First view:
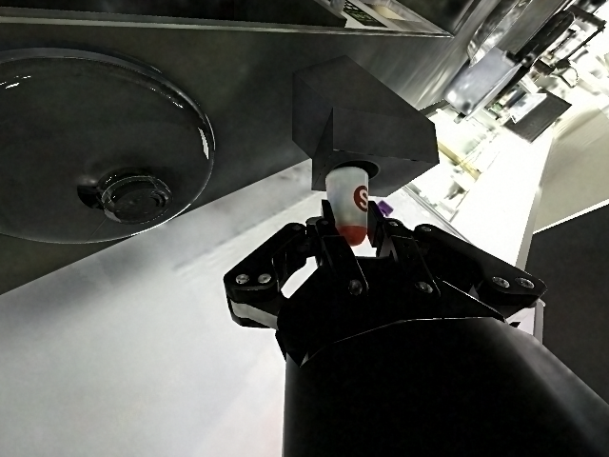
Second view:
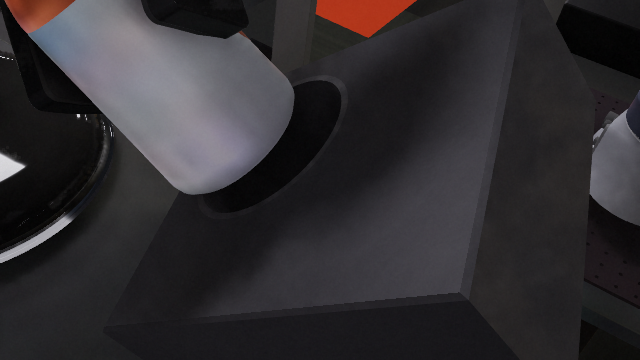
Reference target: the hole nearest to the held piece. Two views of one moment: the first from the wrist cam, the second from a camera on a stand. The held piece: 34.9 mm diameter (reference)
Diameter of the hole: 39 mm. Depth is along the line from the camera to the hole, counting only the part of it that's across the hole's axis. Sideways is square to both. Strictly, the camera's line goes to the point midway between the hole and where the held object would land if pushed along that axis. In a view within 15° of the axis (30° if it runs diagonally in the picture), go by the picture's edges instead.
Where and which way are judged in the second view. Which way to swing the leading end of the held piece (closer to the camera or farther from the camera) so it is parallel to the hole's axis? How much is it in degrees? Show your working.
If it were straight, the held piece would be seen about 67° from end-on
It's seen about 65° from end-on
Its rear end leans 67 - 65 = 2° closer to the camera, so its leading end points farther from the camera
Answer: 2° closer
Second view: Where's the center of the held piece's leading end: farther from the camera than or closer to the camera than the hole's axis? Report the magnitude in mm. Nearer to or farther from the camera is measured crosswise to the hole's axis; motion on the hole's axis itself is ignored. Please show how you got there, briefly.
The second view: leading end at (239, 140), hole at (269, 143)
The first view: leading end at (346, 175), hole at (354, 172)
Let g be the gap along the axis, d the offset away from the second view's camera, and s the offset to the right in the second view
s ≈ -4.5 mm
In the second view it looks 5.0 mm out along the axis: 0.9 g + 0.43 d + 0.01 s = 5.0
In the first view it looks 1.4 mm out along the axis: 0.89 g - 0.42 d - 0.19 s = 1.4
Solving: g = 3.1 mm, d = 5.3 mm
Answer: 5.3 mm farther
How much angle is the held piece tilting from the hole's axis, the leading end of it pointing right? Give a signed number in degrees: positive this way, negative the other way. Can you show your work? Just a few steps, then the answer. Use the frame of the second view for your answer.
Leading end at (239, 140)
30 mm back along its center line: (145, 43)
If it were straight, that would be at (144, 43)
The difference has a component of 0.5 px right
At about 4.93 px/mm, that's 0.5 / 4.93 = 0.1 mm
Its rear end leans asin(0.1 / 30) = 0° that way
Answer: 0
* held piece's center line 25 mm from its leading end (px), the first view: (347, 203)
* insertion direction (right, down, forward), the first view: [0.03, -0.98, 0.22]
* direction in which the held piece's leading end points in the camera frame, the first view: [0.01, -0.98, 0.20]
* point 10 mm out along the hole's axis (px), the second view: (240, 112)
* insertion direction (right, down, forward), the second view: [0.58, 0.63, 0.51]
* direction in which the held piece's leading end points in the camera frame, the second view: [0.57, 0.63, 0.53]
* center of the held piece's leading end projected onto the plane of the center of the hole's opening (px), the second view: (247, 149)
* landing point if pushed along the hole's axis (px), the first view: (346, 171)
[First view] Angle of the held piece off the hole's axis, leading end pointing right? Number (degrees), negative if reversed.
-1
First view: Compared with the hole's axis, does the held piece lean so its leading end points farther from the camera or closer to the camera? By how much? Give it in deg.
1° closer
